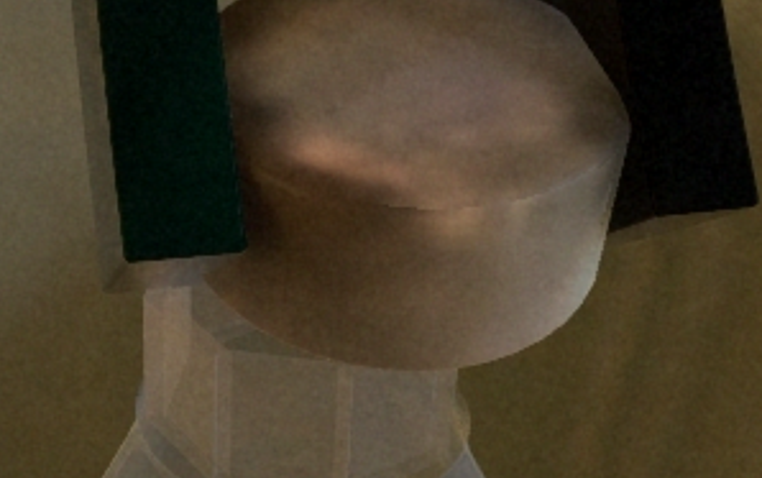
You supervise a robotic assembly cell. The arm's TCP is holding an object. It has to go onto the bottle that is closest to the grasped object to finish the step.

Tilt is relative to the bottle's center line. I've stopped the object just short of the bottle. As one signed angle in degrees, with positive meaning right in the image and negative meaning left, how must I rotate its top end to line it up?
-2°
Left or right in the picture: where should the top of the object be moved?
Left
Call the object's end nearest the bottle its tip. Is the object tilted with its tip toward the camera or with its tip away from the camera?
It's tilted 10° with its tip away from the camera.
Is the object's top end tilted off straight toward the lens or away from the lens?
Toward the lens, 10 degrees.
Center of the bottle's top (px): (306, 282)
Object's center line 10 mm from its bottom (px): (399, 117)
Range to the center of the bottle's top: 10.8 cm
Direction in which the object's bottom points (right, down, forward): [0.00, 0.80, 0.60]
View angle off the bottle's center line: 58°
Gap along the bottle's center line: 4 mm
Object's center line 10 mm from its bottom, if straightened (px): (395, 103)
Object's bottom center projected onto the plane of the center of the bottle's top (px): (383, 279)
